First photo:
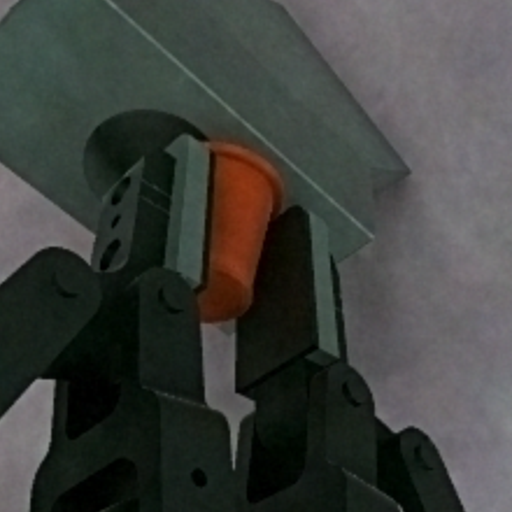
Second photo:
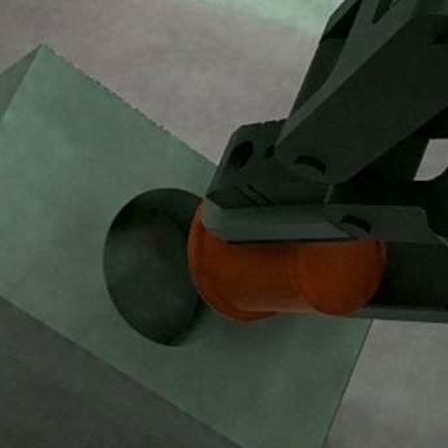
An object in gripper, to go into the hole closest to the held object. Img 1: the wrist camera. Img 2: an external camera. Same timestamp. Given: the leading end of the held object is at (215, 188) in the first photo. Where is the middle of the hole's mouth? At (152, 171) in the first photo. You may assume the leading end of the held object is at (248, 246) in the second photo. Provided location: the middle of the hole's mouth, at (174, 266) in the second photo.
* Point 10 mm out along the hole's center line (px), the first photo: (144, 196)
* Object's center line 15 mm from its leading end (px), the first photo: (207, 241)
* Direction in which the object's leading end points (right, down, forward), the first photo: [0.11, -0.76, 0.64]
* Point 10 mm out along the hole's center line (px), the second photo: (200, 259)
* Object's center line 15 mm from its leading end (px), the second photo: (295, 252)
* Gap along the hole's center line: 5.4 mm
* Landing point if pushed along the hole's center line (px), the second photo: (234, 250)
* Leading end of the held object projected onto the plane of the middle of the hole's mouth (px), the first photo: (218, 174)

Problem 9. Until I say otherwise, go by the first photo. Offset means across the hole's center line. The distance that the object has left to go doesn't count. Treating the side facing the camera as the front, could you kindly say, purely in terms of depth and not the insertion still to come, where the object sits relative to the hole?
In front of it

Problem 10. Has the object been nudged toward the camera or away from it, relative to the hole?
Toward it

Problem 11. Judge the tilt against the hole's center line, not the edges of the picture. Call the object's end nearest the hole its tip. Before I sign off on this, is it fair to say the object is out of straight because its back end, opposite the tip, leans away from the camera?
Yes

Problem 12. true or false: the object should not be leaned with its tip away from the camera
false

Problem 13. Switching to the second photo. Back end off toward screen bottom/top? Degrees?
Toward screen bottom, 14°

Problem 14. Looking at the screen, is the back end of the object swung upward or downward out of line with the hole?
downward
